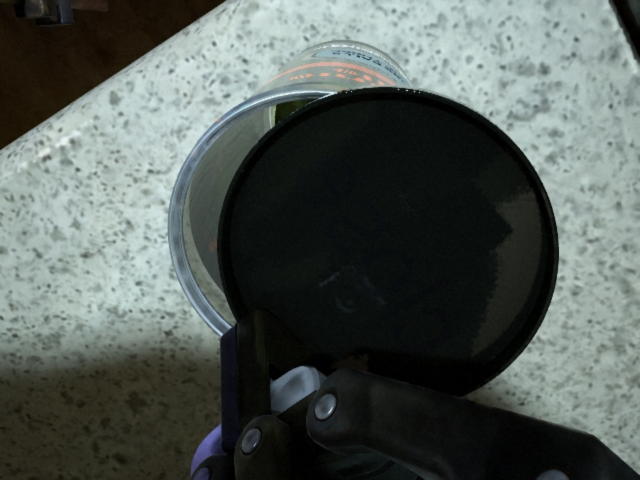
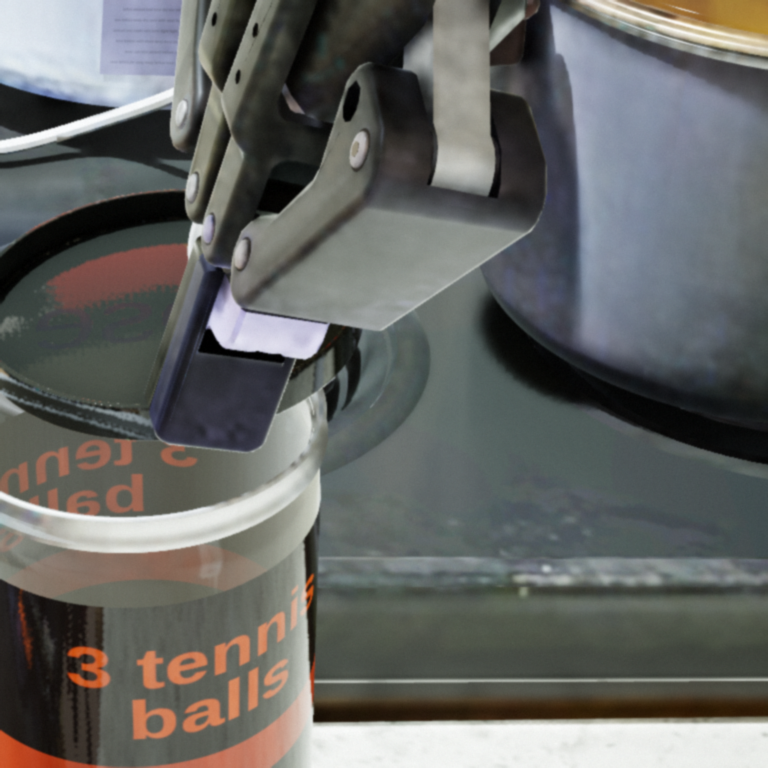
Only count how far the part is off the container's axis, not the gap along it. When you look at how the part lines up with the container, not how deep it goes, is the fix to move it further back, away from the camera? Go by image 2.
No
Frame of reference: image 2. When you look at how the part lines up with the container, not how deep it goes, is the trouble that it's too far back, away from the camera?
Yes
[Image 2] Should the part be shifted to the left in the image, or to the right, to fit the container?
It should be shifted to the left.
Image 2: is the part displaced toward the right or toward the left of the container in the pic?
toward the right
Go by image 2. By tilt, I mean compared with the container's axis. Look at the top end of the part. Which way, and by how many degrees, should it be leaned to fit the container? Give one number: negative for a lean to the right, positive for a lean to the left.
-4°
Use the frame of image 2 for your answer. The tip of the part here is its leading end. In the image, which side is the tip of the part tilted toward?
Right
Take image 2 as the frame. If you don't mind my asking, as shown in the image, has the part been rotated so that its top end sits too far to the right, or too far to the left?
Its top end sits 4° too far to the left.
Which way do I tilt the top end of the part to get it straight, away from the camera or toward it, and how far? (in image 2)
Away from the camera, 3 degrees
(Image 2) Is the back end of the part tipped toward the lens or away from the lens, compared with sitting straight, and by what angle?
Toward the lens, 3°
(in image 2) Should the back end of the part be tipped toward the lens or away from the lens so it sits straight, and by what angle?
Away from the lens, 3°
